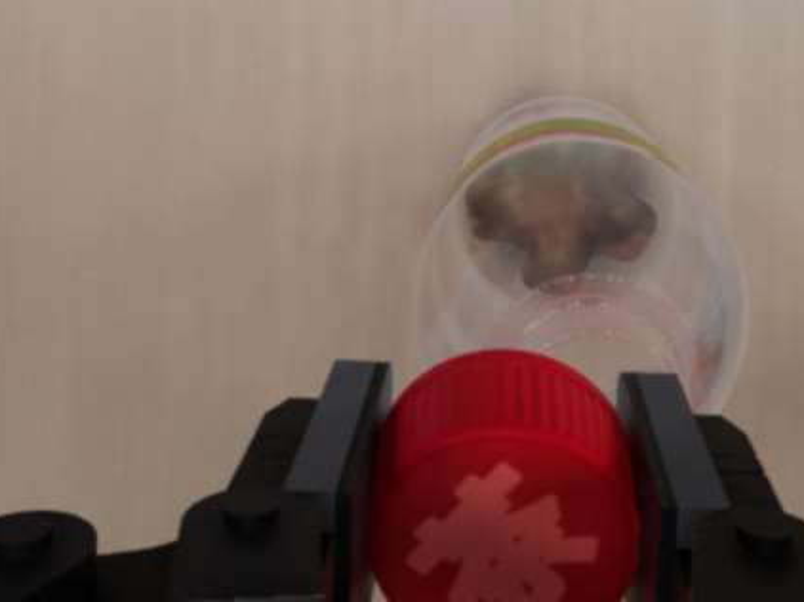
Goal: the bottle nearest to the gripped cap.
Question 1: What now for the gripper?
Tilt the gripped cap's back end 13.3° to the near side, pivoting on its leading end. Shift the gripped cap 12 mm right and 1 mm to the far side. Then push it straight on.

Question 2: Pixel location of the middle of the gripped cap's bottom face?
(503, 462)

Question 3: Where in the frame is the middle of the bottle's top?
(597, 425)

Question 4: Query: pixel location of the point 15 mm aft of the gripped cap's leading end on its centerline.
(502, 544)

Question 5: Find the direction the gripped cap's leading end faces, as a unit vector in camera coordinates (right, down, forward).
[0.03, -0.25, 0.97]

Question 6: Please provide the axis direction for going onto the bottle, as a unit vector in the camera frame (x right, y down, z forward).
[0.05, -0.02, 1.00]

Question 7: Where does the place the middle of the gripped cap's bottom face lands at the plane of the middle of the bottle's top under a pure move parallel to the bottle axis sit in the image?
(506, 420)

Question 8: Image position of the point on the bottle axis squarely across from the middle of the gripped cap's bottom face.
(603, 467)
